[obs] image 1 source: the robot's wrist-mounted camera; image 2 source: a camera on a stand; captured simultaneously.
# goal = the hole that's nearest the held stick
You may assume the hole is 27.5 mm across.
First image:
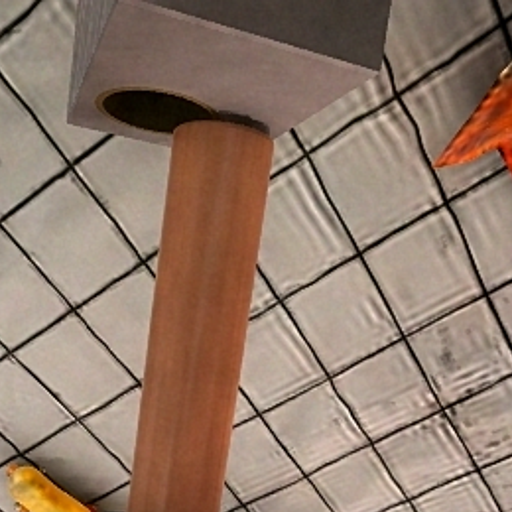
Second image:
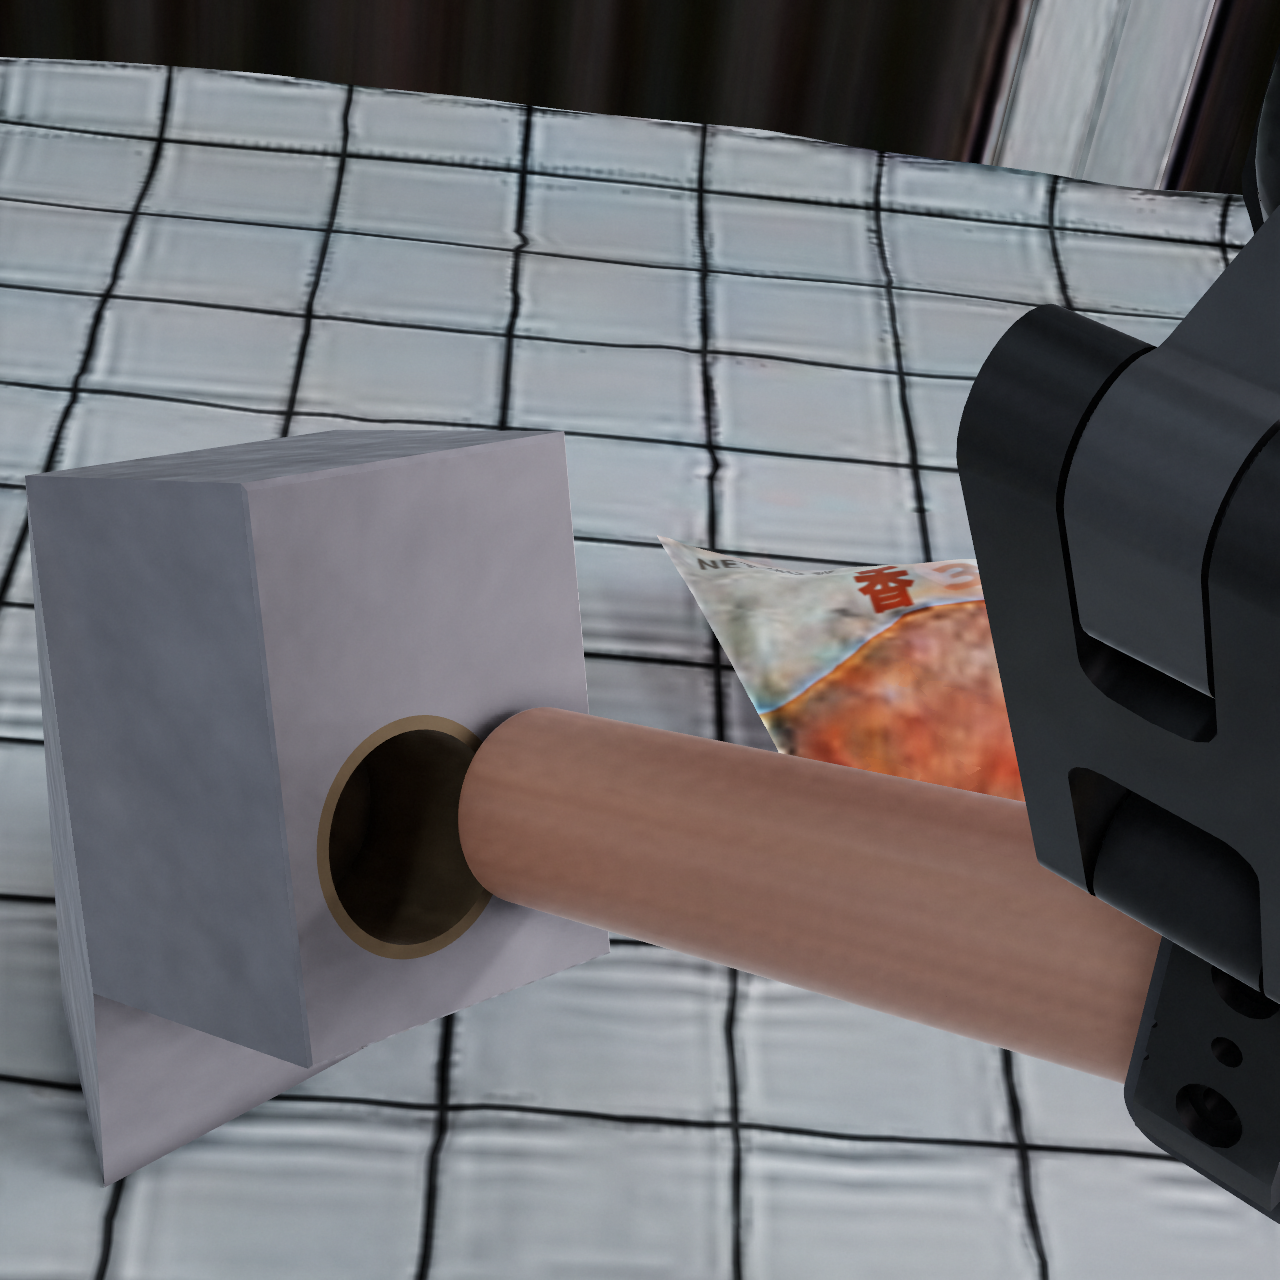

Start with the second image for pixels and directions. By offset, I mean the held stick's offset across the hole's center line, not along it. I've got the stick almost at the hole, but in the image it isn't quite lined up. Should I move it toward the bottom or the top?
bottom

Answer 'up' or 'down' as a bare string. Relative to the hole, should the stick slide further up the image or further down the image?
down

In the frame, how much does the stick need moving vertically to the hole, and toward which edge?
7.1 mm, toward the bottom edge

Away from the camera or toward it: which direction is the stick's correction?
Toward the camera.

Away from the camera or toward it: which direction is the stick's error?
Away from the camera.

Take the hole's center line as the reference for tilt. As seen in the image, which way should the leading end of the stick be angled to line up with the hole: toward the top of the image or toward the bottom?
bottom
